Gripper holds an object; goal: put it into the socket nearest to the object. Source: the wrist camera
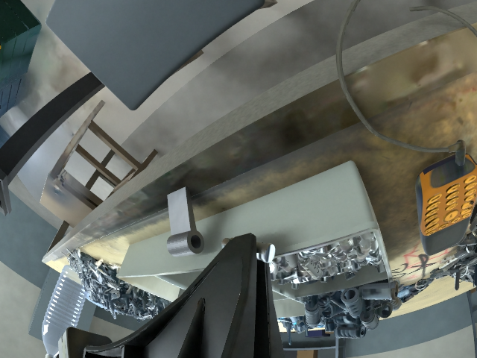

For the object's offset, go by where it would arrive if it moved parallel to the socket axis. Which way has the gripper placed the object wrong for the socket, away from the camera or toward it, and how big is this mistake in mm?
Toward the camera, 7.0 mm.
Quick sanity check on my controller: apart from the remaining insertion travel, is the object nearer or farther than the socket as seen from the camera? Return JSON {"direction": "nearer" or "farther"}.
{"direction": "nearer"}
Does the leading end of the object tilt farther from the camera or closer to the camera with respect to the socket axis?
Farther
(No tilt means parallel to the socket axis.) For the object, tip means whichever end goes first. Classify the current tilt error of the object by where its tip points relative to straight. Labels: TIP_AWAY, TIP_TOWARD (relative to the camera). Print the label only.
TIP_AWAY
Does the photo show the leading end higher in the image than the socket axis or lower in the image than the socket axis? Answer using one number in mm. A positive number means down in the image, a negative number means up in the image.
4.3
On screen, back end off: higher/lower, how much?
Lower, 18°
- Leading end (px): x=225, y=243
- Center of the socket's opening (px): x=195, y=241
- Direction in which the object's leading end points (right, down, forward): [-0.78, 0.02, 0.63]
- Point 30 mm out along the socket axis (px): x=235, y=232
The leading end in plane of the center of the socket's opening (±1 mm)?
No
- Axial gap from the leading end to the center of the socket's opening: 26.8 mm
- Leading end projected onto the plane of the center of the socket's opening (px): x=189, y=250
